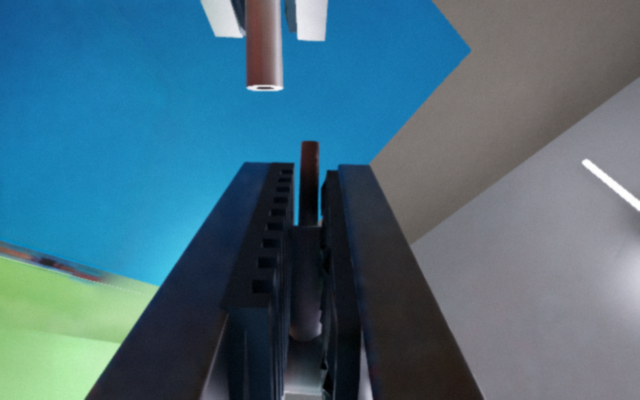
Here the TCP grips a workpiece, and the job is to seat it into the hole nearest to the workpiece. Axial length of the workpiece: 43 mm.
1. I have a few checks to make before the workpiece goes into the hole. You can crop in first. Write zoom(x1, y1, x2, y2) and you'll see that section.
zoom(130, 40, 450, 360)
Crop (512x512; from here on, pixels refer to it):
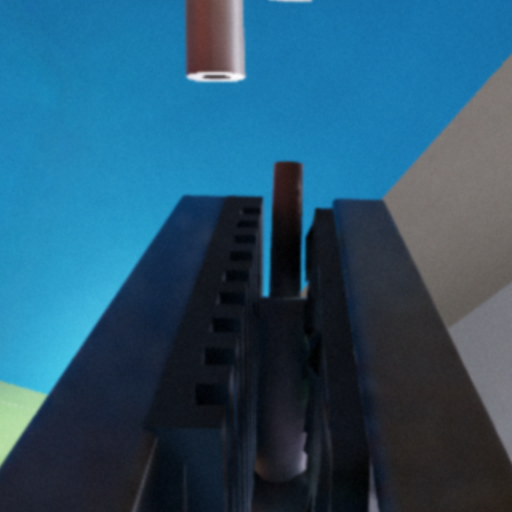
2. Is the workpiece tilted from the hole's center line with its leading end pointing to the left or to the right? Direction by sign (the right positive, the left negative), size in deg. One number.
0.1
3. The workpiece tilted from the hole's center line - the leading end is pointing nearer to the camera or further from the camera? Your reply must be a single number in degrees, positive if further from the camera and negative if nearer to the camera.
6.4
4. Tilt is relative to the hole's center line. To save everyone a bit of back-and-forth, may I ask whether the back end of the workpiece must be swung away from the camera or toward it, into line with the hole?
Away
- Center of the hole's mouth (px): (216, 76)
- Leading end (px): (288, 161)
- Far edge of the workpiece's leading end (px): (287, 163)
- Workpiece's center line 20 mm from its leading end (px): (283, 345)
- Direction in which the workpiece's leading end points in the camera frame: [0.03, -1.00, 0.03]
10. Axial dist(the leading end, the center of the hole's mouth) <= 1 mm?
No
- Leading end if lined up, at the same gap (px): (214, 159)
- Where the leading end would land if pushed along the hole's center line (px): (291, 75)
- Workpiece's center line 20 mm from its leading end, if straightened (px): (282, 342)
